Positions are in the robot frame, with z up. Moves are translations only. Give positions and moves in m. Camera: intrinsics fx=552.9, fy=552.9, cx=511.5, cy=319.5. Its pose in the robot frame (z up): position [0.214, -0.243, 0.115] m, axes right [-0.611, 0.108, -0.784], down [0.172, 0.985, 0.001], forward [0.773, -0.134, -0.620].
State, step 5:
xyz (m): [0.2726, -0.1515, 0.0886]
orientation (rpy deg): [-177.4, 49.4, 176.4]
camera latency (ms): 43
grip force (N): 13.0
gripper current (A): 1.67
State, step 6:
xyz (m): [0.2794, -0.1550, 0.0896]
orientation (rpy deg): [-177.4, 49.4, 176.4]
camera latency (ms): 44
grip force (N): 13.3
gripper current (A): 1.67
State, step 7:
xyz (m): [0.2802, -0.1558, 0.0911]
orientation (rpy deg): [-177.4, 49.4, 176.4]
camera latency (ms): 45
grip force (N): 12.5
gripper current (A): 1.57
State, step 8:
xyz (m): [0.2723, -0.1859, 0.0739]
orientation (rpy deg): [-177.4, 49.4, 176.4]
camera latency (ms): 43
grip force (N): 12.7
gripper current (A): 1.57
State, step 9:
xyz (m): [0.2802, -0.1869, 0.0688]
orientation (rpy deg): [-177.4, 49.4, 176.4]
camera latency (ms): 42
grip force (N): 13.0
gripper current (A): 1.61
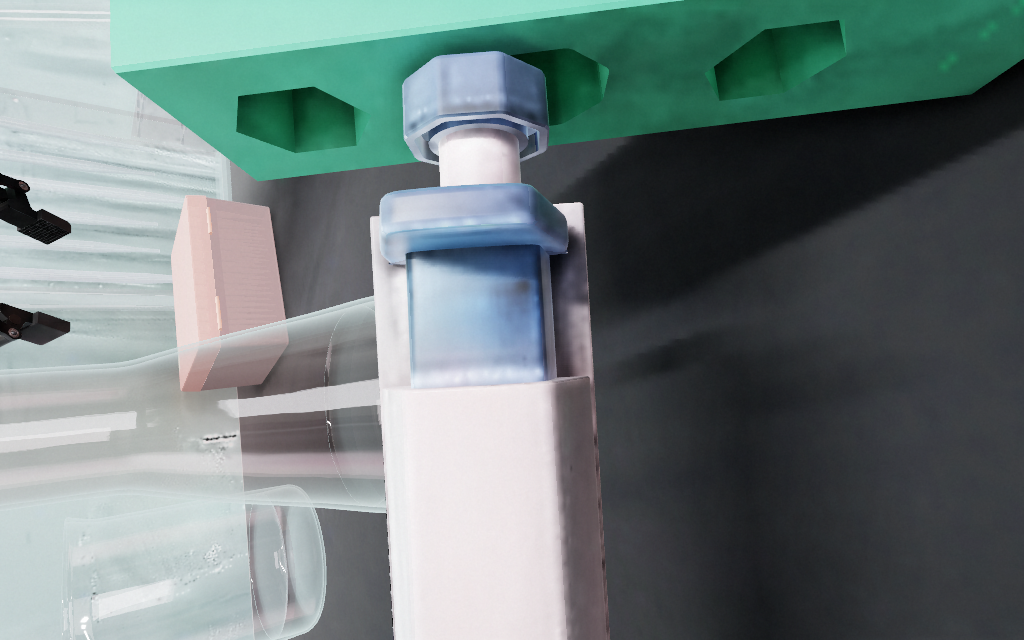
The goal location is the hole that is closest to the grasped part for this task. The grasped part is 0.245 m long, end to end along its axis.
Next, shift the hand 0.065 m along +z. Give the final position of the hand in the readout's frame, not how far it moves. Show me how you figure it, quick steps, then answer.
Now at [0.2802, -0.1869, 0.0688]
Move by [0.0000, 0.0000, 0.0650]
x: 0.2802 + 0.0000 = 0.2802
y: -0.1869 + 0.0000 = -0.1869
z: 0.0688 + 0.0650 = 0.1338
Answer: [0.2802, -0.1869, 0.1338]

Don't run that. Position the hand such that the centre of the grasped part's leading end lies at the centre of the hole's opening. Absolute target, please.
[0.2796, -0.1883, 0.0590]

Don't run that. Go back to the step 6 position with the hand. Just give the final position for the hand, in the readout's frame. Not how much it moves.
[0.2794, -0.1550, 0.0896]
